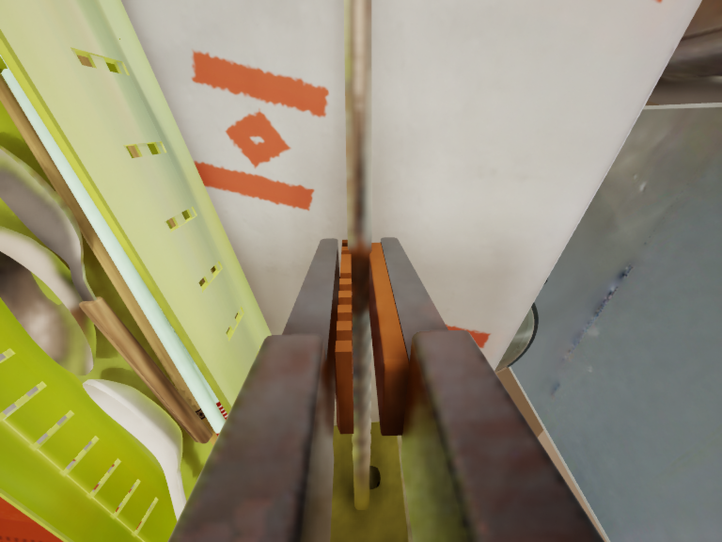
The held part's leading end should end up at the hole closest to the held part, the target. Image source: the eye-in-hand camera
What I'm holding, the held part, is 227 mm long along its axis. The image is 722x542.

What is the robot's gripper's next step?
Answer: Swing the held part's tail end 10° left and 23° down in the image, pivoting on its leading end. Move the held part 0.28 cm right and 0.76 cm up in the image. Then guide it straight in.

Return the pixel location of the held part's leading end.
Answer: [361, 502]

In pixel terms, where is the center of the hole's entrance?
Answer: [371, 477]

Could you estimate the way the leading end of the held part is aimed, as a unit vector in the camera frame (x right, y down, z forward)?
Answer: [0.00, 0.91, 0.42]

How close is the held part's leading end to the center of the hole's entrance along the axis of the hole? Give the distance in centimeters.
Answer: Hard to tell from nearly end-on: probably 0.00 to 1.00 cm. A side view would settle it.

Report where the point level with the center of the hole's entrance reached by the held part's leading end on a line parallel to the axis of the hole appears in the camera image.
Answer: [363, 503]
